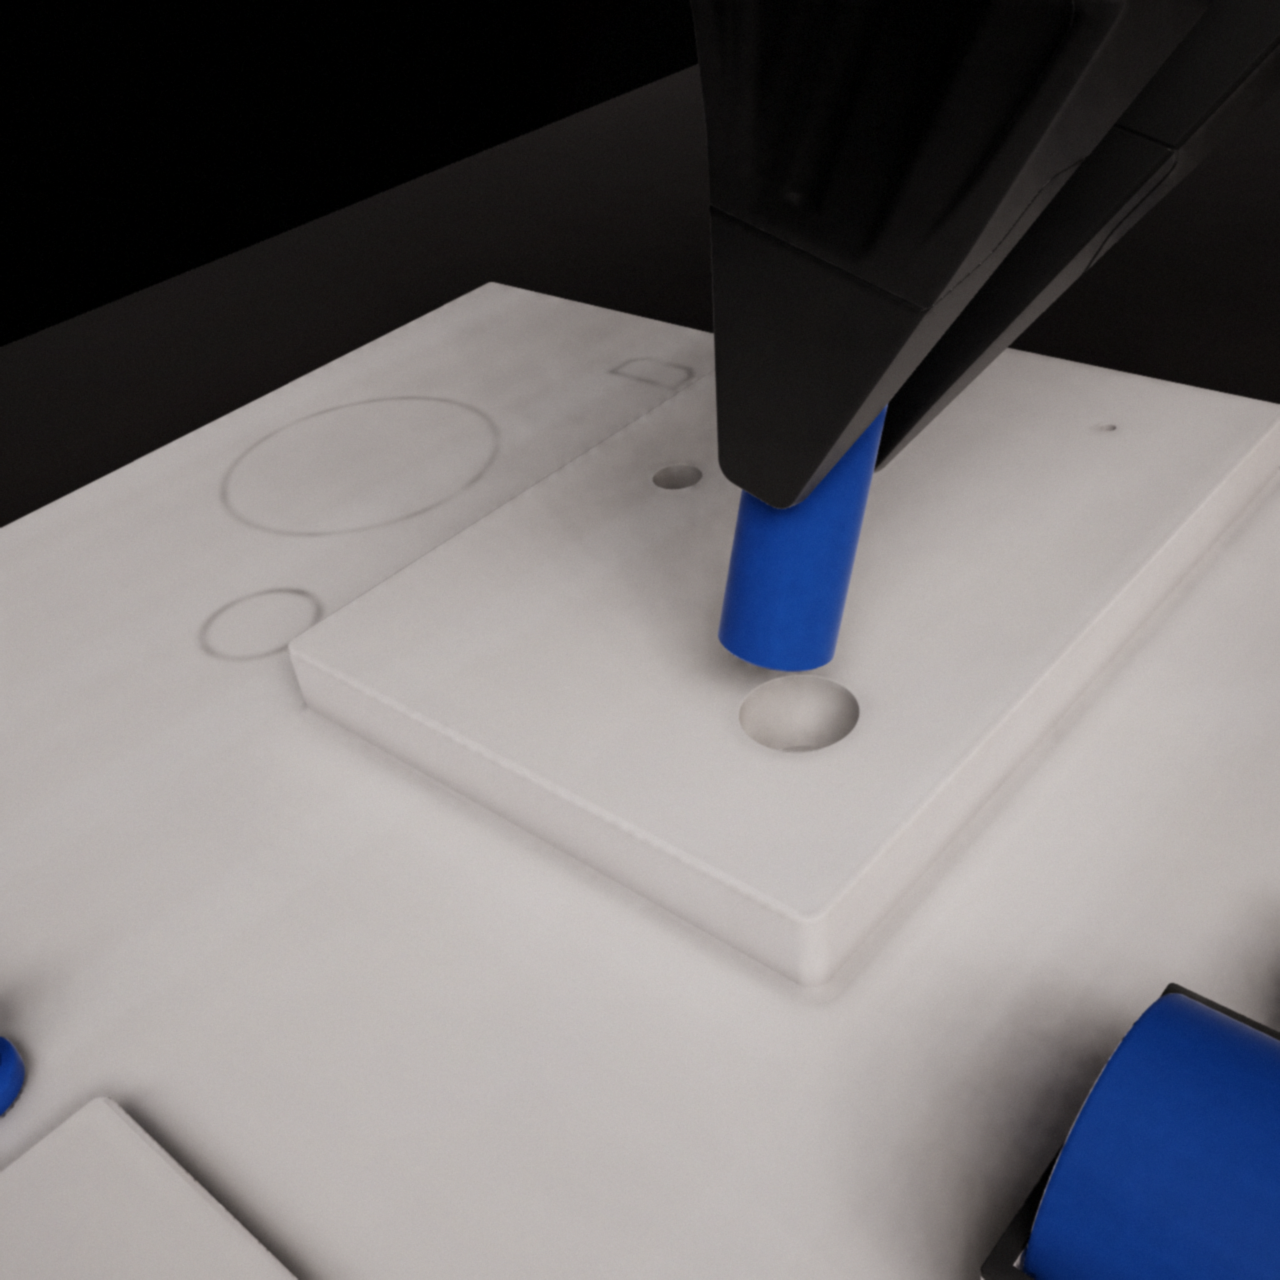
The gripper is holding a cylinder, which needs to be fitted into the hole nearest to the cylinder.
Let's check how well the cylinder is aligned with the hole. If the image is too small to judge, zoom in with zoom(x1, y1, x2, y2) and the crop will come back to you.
zoom(550, 400, 980, 830)
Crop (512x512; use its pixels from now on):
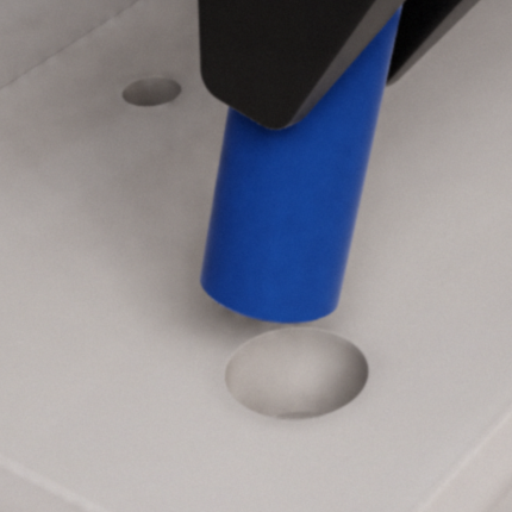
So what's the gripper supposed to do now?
Tilt the cylinder's upper end 13° left and 10° to the near side, pivoting on its lower end. Shift the cylinder 2.5 mm right. Then push it straight in.
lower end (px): (268, 291)
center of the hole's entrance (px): (296, 370)
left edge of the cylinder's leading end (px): (199, 281)
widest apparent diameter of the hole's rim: 140 px
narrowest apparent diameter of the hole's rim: 89 px
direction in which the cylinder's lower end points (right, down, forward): [-0.12, 0.89, 0.45]
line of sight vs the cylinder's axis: 64°
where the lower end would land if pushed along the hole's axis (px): (274, 373)
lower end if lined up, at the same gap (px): (290, 289)
